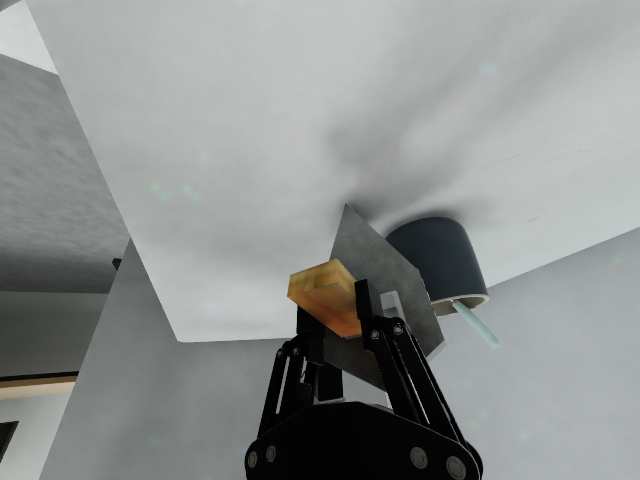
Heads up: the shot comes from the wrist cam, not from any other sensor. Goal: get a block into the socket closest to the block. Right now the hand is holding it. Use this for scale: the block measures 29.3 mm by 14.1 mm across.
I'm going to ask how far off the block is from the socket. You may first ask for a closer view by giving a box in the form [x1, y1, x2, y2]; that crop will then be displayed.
[280, 240, 450, 410]
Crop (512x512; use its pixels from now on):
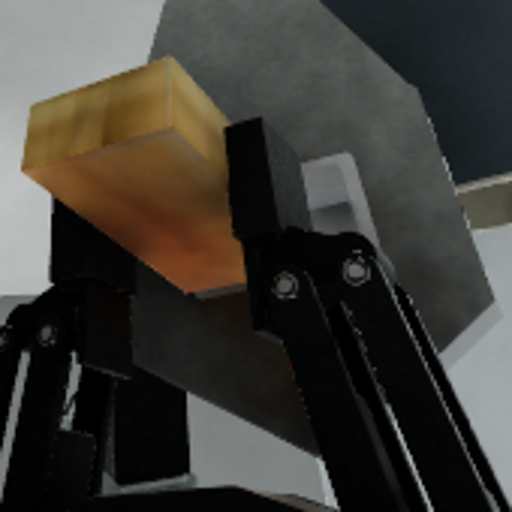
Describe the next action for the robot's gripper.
Swing the block's back end 9° down in the image and 12° towards the camera, pivoting on its leading end. Move the block 7.4 mm up in the image and 2.2 mm towards the camera. Then slide it straight in.
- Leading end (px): (245, 250)
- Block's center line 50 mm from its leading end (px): (123, 139)
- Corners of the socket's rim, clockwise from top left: (192, 199), (339, 162), (366, 256), (207, 289)
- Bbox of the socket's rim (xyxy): [192, 162, 366, 289]
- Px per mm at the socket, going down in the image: 4.6
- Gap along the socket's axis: 3.4 mm
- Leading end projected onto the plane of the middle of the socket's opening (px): (250, 252)
